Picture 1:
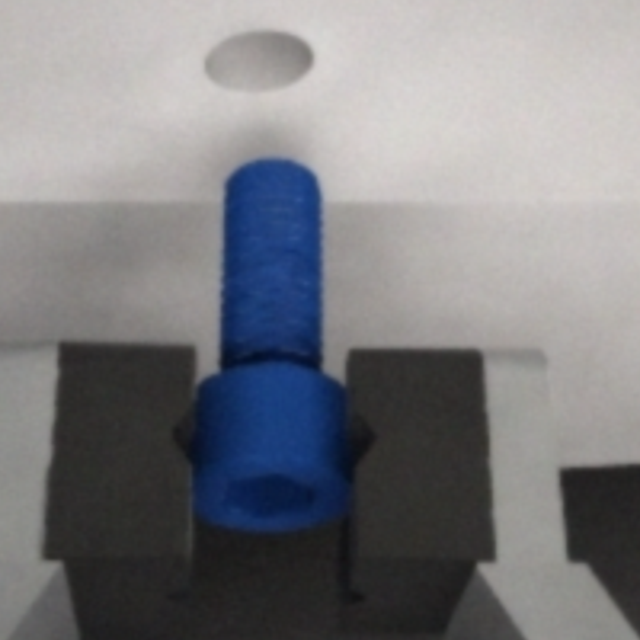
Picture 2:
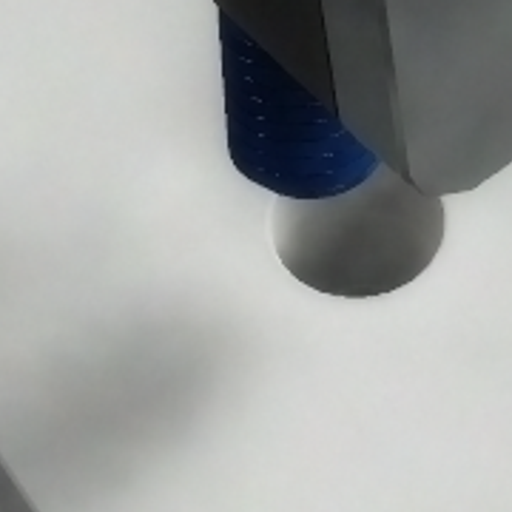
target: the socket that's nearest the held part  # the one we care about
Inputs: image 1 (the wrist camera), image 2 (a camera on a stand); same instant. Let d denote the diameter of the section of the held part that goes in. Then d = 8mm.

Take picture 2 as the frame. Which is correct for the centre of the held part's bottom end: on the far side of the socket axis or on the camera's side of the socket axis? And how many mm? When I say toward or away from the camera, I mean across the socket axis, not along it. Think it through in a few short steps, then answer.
Picture 2: leading end at (307, 145), socket at (356, 221)
Picture 1: leading end at (273, 187), socket at (259, 64)
Let g be the gap along the axis, d the offset away from picture 2's camera, and s the offset to the right in picture 2
s ≈ -2.3 mm
In picture 2 it looks 4.0 mm out along the axis: 0.54 g + 0.84 d + 0.01 s = 4.0
In picture 1 it looks 10.2 mm out along the axis: 0.82 g - 0.39 d - 0.42 s = 10.2
Solving: g = 10.4 mm, d = -1.9 mm
Final answer: camera's side, 1.9 mm
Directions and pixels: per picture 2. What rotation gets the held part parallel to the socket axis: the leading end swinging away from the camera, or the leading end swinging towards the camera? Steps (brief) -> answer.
If it were straight, the held part would be seen about 33° from end-on
It's seen about 42° from end-on
Its back end leans 42 - 33 = 9° away from the camera, so its leading end points towards the camera
Final answer: away
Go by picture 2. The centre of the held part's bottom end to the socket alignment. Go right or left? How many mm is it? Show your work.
Leading end at (307, 145), socket at (356, 221)
Gap along the axis ≈ 10.4 mm
Pushed straight in, it lands at (313, 255)
Its miss has a component of 44.3 px left
Scale that way ≈ 19.19 px/mm
Offset = 44.3 / 19.19 = 2.3 mm
Final answer: right, 2.3 mm
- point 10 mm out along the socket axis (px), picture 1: (272, 164)
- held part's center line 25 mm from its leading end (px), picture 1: (269, 458)
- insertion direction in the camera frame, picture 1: [-0.16, -0.87, 0.46]
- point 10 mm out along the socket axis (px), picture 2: (351, 116)
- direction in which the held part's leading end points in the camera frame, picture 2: [0.02, 0.68, 0.74]
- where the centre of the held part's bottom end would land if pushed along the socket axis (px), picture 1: (260, 84)
